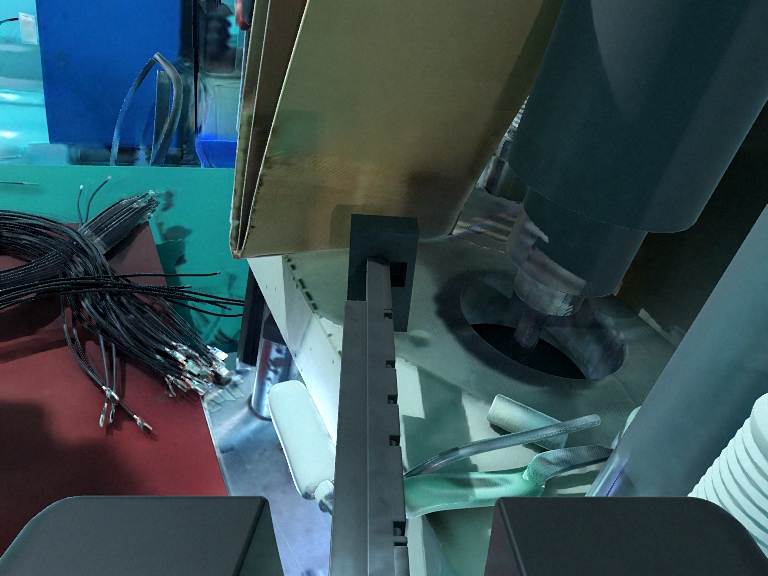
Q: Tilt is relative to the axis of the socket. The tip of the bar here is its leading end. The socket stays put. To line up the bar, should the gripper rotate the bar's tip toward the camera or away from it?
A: Rotate the tip 3° toward the camera.
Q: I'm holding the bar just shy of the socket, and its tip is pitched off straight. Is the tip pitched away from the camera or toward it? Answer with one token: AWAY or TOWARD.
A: AWAY
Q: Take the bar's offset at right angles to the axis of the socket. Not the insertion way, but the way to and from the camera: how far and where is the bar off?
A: 7.0 mm too close to the camera
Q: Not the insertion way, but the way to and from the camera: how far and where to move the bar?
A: 7.0 mm farther from the camera
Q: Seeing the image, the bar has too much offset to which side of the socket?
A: The left
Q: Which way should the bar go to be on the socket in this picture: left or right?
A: right
